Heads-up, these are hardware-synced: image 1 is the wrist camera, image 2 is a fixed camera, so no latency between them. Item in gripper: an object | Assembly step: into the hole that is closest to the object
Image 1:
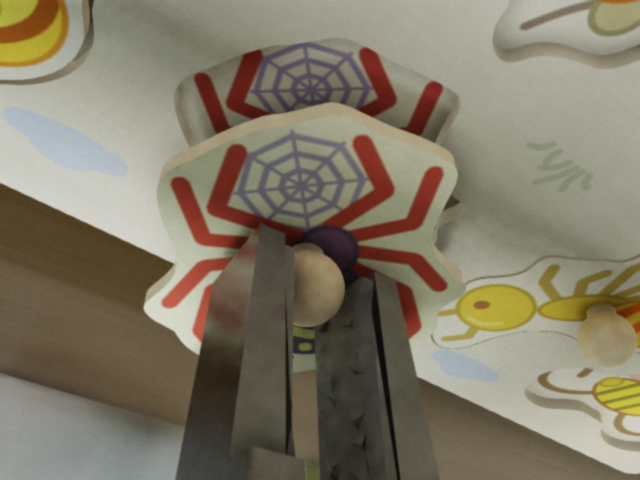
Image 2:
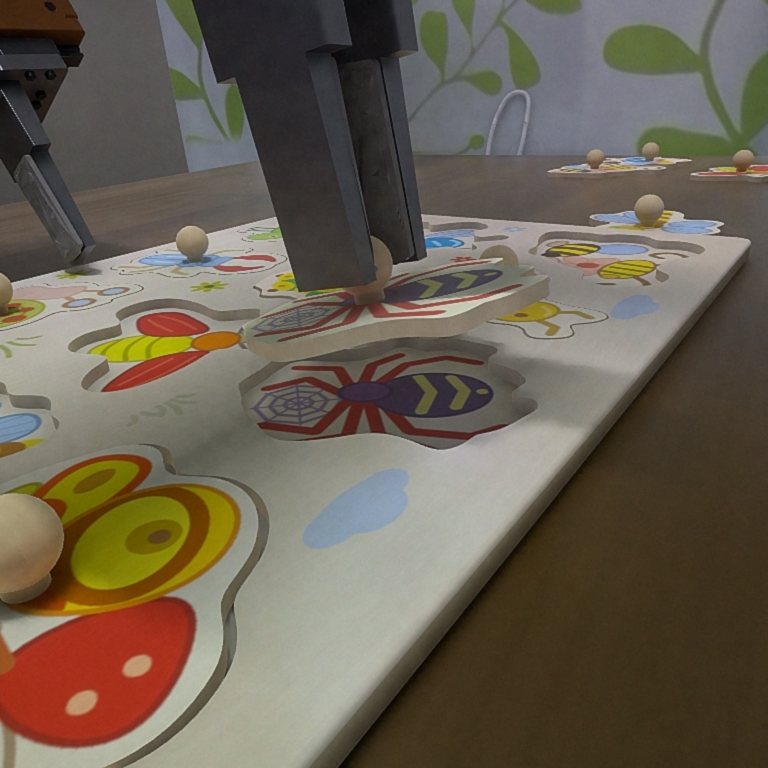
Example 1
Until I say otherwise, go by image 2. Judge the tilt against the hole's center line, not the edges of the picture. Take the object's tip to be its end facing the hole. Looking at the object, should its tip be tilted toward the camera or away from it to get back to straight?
away
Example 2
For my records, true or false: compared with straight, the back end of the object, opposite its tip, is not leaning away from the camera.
False
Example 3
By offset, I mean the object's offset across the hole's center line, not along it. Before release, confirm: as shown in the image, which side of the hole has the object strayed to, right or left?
Right
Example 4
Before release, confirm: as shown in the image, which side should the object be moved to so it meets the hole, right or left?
Left
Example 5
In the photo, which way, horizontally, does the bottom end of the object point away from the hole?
Right
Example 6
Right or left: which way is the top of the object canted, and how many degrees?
Left, 9 degrees
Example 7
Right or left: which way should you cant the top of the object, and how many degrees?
Right, 9 degrees
